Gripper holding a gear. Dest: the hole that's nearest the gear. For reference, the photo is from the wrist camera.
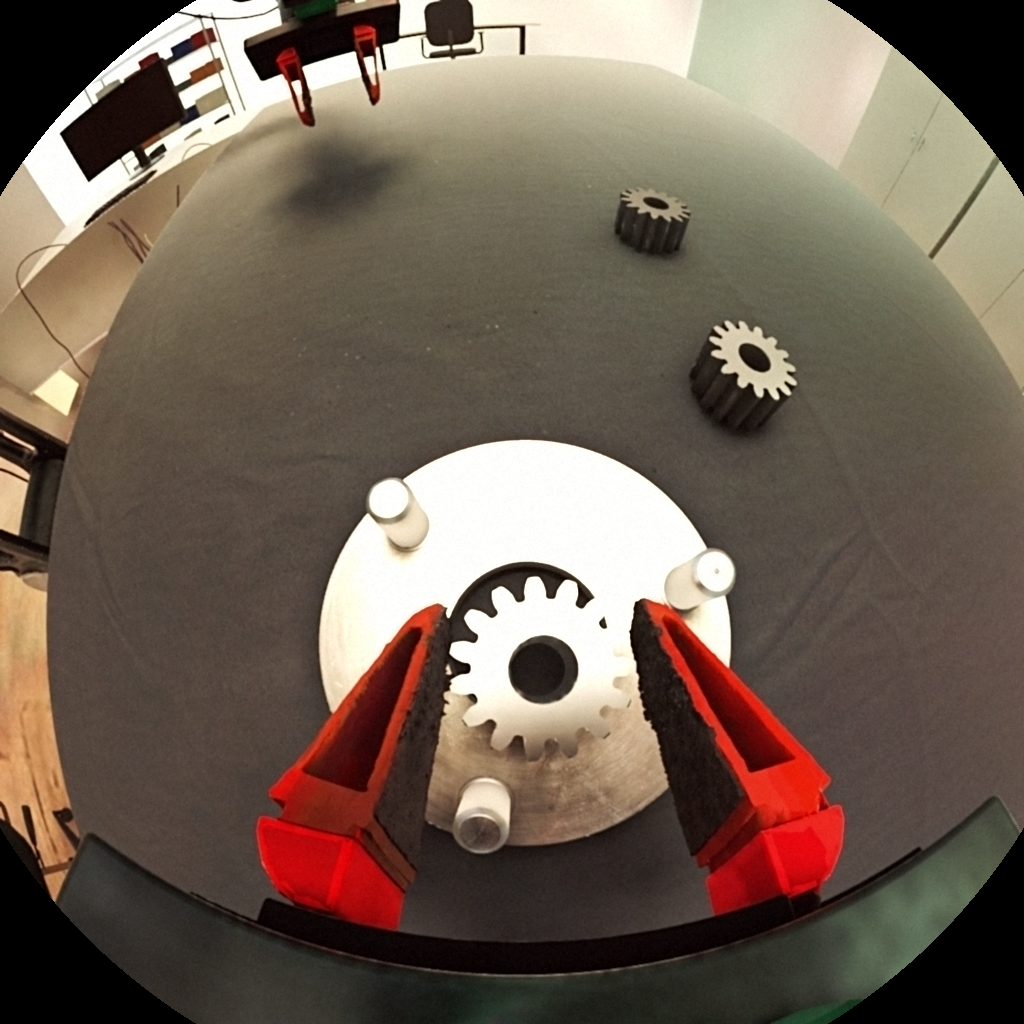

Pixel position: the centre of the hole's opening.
(527, 640)
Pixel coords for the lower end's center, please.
(537, 669)
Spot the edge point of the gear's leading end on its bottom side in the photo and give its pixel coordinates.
(538, 743)
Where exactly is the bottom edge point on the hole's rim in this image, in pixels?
(528, 721)
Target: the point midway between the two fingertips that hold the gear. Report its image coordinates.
(541, 635)
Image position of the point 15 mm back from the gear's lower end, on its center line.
(540, 669)
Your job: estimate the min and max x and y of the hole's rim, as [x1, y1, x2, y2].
[446, 560, 608, 721]
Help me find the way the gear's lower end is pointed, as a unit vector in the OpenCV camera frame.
[0.01, 0.37, 0.93]
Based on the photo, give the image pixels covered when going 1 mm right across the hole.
3.3
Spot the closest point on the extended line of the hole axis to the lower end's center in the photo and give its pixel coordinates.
(529, 639)
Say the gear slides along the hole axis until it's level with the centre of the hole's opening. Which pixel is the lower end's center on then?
(535, 668)
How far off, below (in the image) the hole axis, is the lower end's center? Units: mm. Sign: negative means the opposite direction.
8.7
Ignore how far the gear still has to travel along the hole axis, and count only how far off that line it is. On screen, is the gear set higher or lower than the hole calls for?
lower
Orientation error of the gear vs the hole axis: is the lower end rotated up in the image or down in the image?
down
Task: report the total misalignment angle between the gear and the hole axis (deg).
2
